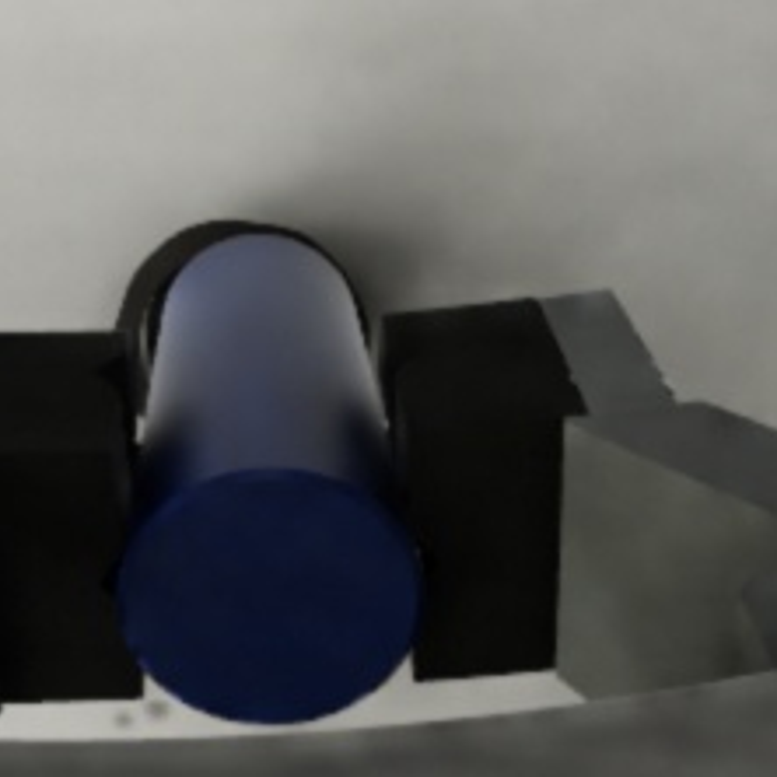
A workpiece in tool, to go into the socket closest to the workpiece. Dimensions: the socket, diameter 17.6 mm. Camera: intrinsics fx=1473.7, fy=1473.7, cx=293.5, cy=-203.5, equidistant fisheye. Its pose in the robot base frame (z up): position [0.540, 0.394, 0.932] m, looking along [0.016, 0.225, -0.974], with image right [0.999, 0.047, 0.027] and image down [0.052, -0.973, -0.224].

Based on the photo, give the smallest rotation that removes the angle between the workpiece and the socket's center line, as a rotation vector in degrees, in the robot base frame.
[-10, -1, 0]
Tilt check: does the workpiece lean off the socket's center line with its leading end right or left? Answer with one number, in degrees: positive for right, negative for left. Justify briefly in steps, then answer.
Leading end at (259, 324)
30 mm back along its center line: (265, 463)
If it were straight, that would be at (261, 384)
The difference has a component of 4.0 px right
At about 15.53 px/mm, that's 4.0 / 15.53 = 0.3 mm
Its rear end leans asin(0.3 / 30) = 1° that way, so its leading end points left
=> -1
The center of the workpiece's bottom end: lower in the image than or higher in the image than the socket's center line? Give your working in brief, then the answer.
Leading end at (259, 324), socket at (242, 345)
Gap along the axis ≈ 3.0 mm
Pushed straight in, it lands at (259, 319)
Its miss has a component of 26.1 px toward the top of the picture
Scale that way ≈ 11.24 px/mm
Offset = 26.1 / 11.24 = 2.3 mm
=> Higher
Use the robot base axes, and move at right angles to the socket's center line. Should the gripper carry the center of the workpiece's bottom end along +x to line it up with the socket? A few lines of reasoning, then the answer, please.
Move right ≈ -1.4 mm, along [1.00, 0.05, 0.00]
Move toward the bottom of the picture ≈ 2.3 mm, along [0.05, -1.00, 0.00]
x: -1.4 × 1.0 + 2.3 × 0.05 = -1.3 mm
=> No
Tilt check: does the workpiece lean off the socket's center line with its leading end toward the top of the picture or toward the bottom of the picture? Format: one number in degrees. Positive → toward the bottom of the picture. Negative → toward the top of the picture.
-10
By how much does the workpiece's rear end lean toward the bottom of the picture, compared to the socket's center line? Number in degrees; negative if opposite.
10
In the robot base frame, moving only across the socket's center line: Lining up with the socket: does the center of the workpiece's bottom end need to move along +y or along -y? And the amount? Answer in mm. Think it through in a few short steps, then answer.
Move right ≈ -1.4 mm, along [1.00, 0.05, 0.00]
Move toward the bottom of the picture ≈ 2.3 mm, along [0.05, -1.00, 0.00]
y: -1.4 × 0.05 + 2.3 × -1.0 = -2.4 mm
=> 2.4 mm -y
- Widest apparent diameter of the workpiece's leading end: 193 px
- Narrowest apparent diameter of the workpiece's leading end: 178 px
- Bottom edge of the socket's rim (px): (242, 445)
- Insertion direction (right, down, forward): [-0.03, 0.22, 0.97]
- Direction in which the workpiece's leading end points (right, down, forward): [-0.04, 0.04, 1.00]
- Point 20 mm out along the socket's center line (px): (240, 384)
